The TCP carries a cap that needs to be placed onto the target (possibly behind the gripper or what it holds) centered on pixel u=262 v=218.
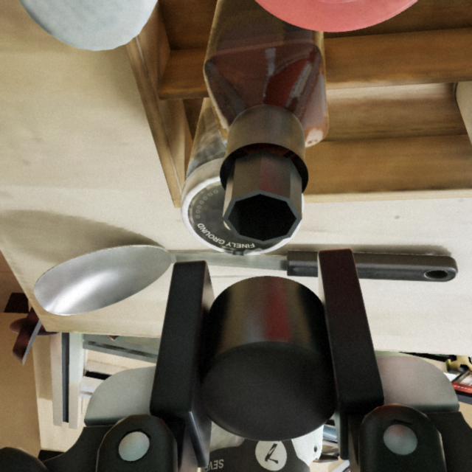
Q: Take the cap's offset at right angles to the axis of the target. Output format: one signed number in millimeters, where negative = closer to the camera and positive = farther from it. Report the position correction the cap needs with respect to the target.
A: 5.9
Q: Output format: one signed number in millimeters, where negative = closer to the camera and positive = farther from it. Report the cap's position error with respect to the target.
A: -5.9
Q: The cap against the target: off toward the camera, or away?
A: toward the camera
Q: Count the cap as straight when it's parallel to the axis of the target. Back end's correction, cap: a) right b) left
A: b
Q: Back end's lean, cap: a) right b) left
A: a
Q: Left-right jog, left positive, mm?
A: 2.6 mm
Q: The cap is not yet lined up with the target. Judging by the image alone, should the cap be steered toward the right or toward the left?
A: Toward the left
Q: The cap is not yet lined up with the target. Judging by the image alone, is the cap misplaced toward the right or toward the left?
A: Toward the right
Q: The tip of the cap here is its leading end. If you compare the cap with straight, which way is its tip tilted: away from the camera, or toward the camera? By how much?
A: Away from the camera, 17 degrees
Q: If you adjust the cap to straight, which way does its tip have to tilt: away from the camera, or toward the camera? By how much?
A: Toward the camera, 17 degrees
